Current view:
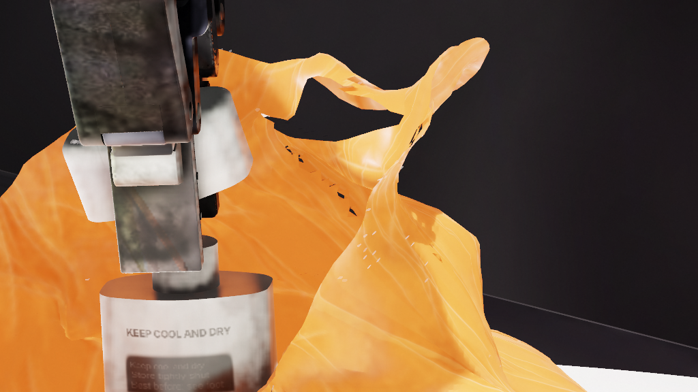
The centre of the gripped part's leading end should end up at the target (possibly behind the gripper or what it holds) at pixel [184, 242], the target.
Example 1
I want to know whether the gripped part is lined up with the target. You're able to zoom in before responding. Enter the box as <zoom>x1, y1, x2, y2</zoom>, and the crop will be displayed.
<zoom>50, 90, 290, 330</zoom>
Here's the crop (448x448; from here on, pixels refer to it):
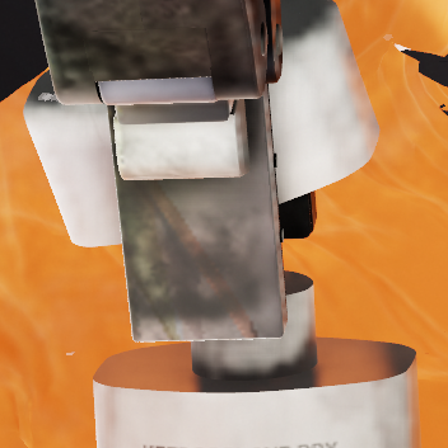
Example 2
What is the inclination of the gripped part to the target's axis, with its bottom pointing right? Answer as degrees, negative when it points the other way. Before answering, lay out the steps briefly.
Bottom at (225, 184)
10 mm back along its center line: (202, 121)
If it were straight, that would be at (221, 115)
The difference has a component of 19.7 px left
At about 7.19 px/mm, that's 19.7 / 7.19 = 2.7 mm
Its rear end leans asin(2.7 / 10) = 16° that way, so its bottom points right
So: 16
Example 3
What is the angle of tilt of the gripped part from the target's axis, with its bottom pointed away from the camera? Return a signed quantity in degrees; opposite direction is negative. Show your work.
If it were straight, the gripped part would be seen about 78° from end-on
It's seen about 71° from end-on
Its rear end leans 78 - 71 = 7° toward the camera, so its bottom points away from the camera
So: 7
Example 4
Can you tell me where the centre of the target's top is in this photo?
(250, 284)
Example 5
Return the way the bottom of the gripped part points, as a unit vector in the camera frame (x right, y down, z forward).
[0.30, 0.89, 0.35]
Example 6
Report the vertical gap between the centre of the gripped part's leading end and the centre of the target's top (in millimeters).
14.6 mm
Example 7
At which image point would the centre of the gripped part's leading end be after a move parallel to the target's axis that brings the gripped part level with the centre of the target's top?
(231, 285)
